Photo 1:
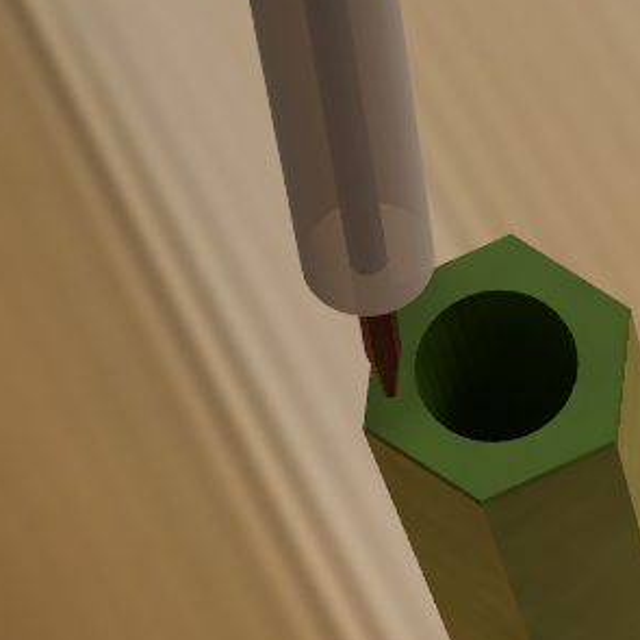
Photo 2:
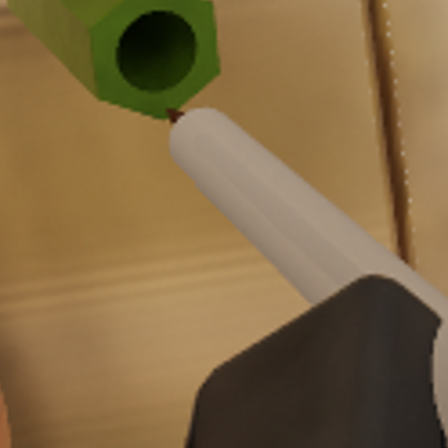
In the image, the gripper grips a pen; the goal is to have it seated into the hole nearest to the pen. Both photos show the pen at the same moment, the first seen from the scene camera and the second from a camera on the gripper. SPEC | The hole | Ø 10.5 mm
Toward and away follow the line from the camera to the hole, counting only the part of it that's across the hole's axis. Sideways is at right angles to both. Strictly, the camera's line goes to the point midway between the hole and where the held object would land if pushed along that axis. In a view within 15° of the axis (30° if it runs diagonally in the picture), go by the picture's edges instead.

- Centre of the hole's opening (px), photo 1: (496, 365)
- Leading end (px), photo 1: (390, 392)
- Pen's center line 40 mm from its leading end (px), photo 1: (328, 26)
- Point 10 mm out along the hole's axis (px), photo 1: (475, 302)
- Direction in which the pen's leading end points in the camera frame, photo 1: [-0.05, 0.40, 0.91]
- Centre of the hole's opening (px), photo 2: (157, 51)
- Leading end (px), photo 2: (169, 110)
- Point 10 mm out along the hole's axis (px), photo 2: (185, 75)
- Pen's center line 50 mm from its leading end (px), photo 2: (297, 228)
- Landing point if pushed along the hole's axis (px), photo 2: (162, 104)
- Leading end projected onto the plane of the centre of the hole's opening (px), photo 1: (396, 408)

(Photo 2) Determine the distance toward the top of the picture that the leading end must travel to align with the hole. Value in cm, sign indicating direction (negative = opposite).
+0.69

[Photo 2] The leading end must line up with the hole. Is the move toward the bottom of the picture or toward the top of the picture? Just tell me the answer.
Up

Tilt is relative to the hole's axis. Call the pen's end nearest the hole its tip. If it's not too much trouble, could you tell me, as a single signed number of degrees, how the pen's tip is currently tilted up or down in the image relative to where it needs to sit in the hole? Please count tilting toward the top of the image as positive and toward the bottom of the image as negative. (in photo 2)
-6°
